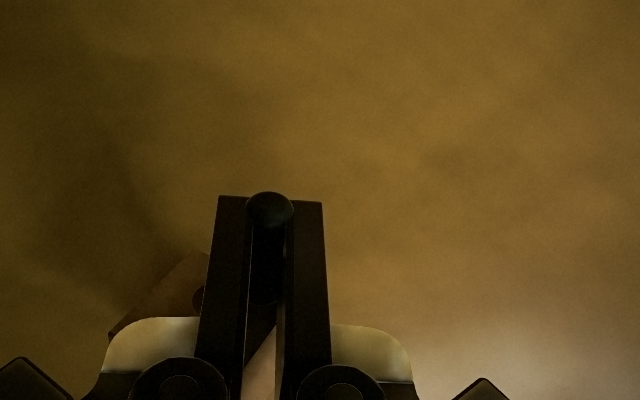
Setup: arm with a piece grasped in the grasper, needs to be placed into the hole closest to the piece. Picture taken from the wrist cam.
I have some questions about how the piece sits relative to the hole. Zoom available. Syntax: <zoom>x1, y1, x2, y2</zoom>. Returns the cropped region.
<zoom>160, 160, 400, 400</zoom>
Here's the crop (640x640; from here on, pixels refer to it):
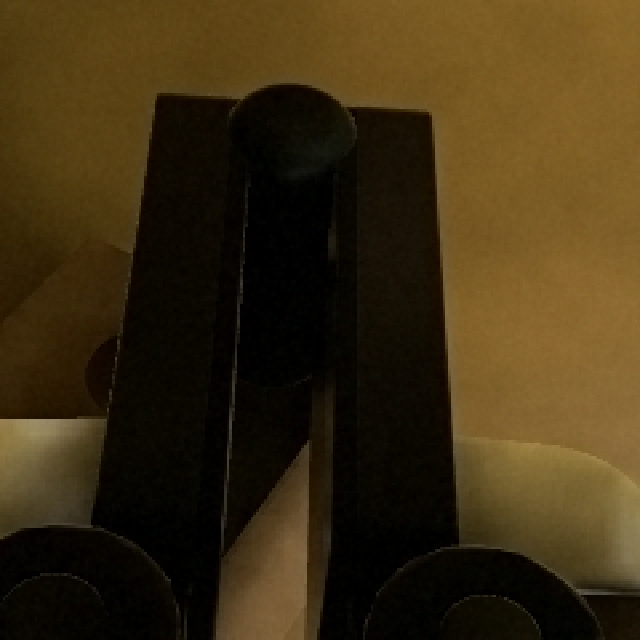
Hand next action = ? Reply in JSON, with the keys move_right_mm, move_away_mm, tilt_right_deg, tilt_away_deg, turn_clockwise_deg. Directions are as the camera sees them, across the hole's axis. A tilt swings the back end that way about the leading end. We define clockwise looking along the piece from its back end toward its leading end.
{"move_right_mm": -8.9, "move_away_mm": -1.5, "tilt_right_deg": 0, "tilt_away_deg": 3, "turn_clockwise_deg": 0}
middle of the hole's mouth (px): [151, 374]
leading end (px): [270, 352]
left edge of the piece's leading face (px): [212, 350]
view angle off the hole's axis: 41.3°
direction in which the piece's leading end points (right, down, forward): [-0.13, 0.75, 0.65]
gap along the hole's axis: 1.3 mm
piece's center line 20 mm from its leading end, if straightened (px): [289, 156]
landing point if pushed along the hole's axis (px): [269, 364]
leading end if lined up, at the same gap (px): [151, 363]
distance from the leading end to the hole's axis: 9.1 mm
